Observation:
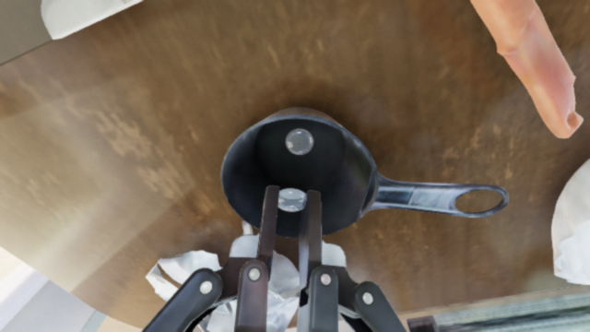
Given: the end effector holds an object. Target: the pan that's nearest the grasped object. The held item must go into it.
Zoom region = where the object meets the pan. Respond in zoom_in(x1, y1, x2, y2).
zoom_in(160, 10, 450, 300)
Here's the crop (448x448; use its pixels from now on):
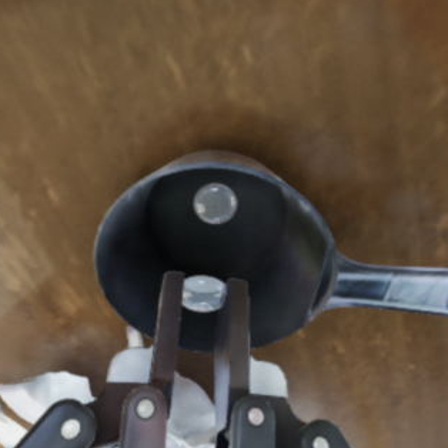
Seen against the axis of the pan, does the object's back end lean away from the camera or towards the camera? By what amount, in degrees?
24° away
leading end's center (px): [203, 284]
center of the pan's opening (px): [213, 273]
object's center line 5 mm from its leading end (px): [202, 297]
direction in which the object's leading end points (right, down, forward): [0.05, -0.83, 0.55]
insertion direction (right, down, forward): [0.04, -0.54, 0.84]
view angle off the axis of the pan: 37°
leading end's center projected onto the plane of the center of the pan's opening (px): [204, 273]
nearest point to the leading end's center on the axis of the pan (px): [213, 284]
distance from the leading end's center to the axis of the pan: 3.7 mm
